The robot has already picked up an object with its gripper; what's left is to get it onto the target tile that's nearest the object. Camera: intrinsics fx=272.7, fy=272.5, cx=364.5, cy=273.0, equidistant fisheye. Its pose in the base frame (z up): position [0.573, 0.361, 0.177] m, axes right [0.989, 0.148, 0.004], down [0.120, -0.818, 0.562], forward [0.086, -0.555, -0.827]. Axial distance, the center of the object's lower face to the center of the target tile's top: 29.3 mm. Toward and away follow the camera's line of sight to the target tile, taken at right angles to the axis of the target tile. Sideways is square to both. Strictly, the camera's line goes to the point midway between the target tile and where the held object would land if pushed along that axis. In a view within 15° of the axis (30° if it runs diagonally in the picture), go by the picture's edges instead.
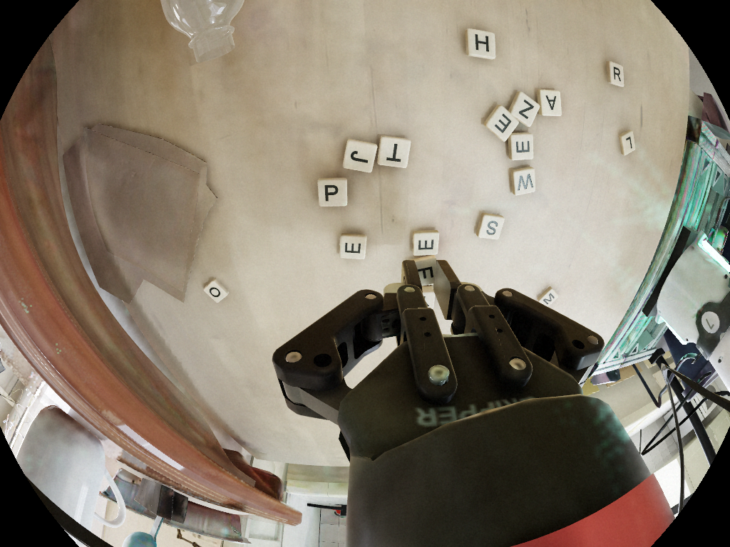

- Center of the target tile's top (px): (426, 244)
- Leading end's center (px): (422, 270)
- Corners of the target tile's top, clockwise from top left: (413, 233), (439, 232), (437, 255), (413, 256)
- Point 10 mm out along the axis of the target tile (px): (429, 251)
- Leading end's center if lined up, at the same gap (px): (435, 266)
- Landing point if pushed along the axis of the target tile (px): (415, 247)
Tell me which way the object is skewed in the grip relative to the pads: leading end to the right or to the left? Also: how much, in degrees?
Hard to tell from this view: probably between 12.0 degrees left and 23.0 degrees right. A closer look or another angle would help.
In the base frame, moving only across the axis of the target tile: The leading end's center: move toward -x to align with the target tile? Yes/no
No
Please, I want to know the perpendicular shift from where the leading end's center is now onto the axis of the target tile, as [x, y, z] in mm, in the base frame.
[7.4, 4.1, 0.0]
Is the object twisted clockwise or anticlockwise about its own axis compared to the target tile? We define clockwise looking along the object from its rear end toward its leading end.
Anticlockwise
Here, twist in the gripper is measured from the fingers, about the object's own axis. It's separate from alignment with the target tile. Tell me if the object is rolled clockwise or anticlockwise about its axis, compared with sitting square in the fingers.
Anticlockwise
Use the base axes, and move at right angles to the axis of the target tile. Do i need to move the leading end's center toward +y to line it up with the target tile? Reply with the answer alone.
Yes
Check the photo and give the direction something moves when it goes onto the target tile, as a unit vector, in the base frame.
[0.00, 0.00, -1.00]
